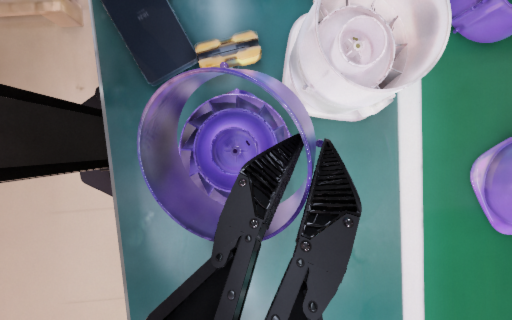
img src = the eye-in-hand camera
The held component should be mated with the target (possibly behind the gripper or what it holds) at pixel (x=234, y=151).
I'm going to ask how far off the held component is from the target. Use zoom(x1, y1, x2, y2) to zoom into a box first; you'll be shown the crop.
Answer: zoom(80, 40, 350, 310)
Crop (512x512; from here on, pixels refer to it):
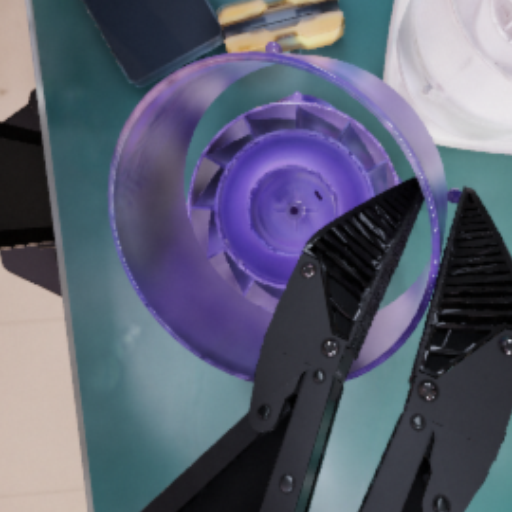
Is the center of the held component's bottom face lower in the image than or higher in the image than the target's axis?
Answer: higher
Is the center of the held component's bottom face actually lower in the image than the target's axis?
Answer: no
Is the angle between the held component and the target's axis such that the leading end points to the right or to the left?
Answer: right
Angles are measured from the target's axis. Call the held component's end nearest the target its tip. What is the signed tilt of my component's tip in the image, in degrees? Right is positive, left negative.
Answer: 14.9°
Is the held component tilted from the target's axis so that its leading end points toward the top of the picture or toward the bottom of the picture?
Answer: up
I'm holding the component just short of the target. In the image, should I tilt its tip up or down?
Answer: Down
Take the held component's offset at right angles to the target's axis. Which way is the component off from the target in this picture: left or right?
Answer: right
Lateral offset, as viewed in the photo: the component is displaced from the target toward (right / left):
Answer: Right
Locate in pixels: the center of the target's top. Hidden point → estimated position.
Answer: [292, 210]
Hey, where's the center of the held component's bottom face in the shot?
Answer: [303, 206]
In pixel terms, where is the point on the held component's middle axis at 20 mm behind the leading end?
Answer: [288, 219]
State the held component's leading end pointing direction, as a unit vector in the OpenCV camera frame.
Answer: [0.23, -0.31, 0.92]
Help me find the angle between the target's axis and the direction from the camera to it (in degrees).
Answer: 4.9
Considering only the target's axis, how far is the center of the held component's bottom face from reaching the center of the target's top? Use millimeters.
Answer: Unclear when looking along the axis: about 20 to 41 mm. A side view would help.
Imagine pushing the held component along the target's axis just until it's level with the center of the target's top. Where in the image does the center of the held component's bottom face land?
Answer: [306, 206]
